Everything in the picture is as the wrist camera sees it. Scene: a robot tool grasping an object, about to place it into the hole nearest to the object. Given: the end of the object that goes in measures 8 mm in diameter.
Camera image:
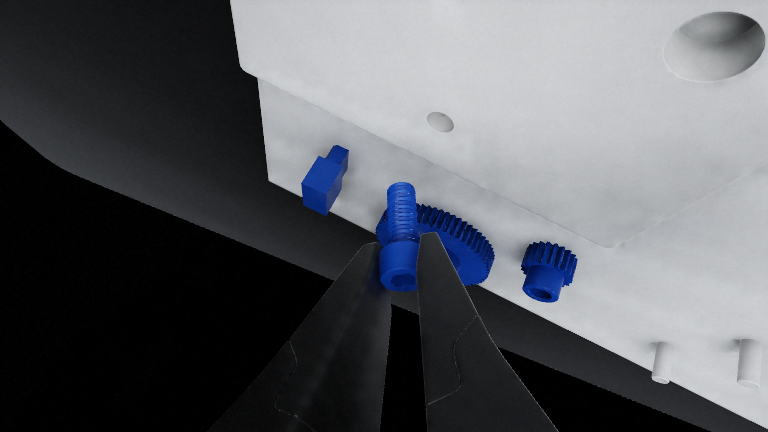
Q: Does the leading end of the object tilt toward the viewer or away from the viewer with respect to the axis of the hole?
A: Away

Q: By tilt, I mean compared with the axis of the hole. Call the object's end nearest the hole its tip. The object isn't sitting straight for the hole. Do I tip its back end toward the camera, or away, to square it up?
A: Away

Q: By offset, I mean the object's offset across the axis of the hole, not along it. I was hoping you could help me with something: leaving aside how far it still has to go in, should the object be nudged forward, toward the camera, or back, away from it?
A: back

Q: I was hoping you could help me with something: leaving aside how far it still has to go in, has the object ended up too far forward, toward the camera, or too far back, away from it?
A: forward

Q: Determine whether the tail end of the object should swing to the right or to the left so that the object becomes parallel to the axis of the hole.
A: Left

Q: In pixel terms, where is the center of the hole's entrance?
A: [440, 122]

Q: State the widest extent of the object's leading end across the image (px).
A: 29 px

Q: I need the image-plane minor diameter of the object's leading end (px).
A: 18 px

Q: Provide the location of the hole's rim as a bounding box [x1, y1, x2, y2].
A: [427, 112, 453, 132]

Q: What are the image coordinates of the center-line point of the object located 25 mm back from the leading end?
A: [404, 269]

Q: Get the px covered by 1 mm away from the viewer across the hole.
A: 2.0

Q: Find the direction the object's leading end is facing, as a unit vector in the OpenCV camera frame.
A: [-0.01, -0.82, 0.58]

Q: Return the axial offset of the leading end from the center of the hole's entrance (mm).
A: 32 mm

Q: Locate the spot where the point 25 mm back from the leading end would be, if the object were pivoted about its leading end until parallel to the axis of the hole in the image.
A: [362, 266]

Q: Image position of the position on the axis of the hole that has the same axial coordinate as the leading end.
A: [401, 200]

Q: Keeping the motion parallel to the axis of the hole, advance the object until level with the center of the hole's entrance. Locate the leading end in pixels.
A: [441, 112]
